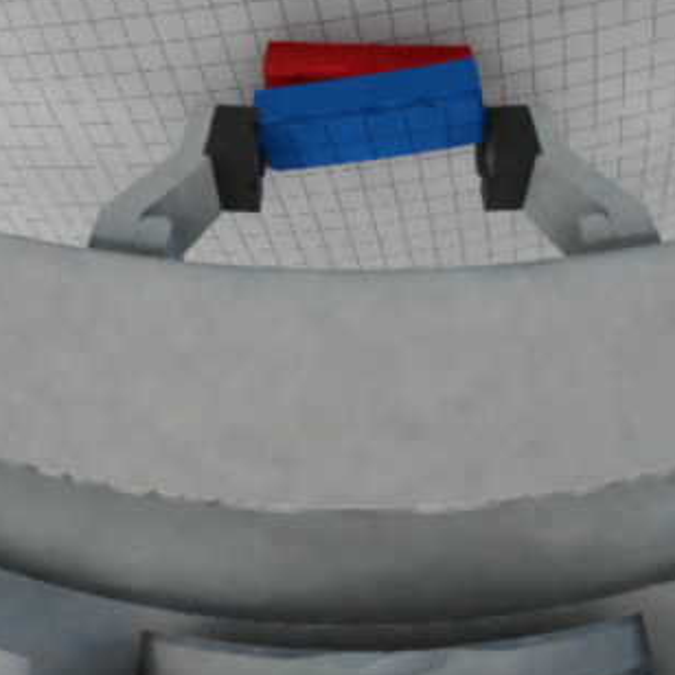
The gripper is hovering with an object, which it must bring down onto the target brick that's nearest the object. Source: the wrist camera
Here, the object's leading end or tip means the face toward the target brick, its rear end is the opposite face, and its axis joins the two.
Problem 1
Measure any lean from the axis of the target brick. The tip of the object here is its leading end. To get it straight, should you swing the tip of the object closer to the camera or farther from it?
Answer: farther
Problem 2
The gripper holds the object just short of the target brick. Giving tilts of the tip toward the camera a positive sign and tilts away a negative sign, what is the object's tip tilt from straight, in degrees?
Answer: +4°
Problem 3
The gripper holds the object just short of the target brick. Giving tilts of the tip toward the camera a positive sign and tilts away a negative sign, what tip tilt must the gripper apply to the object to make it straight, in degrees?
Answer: -4°
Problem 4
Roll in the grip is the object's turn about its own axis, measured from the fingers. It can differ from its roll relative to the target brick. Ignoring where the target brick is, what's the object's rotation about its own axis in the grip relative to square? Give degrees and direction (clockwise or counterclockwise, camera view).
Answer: 12° counterclockwise
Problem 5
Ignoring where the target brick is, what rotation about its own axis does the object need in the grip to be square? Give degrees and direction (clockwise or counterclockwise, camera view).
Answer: 12° clockwise
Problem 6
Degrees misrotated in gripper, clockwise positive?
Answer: -12°
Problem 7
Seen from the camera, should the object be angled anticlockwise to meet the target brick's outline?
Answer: No
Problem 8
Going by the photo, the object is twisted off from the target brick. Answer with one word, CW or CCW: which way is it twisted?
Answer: CCW
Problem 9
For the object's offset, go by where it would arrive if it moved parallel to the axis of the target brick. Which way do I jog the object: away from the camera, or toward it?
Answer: away
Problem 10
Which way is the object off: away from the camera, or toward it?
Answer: toward
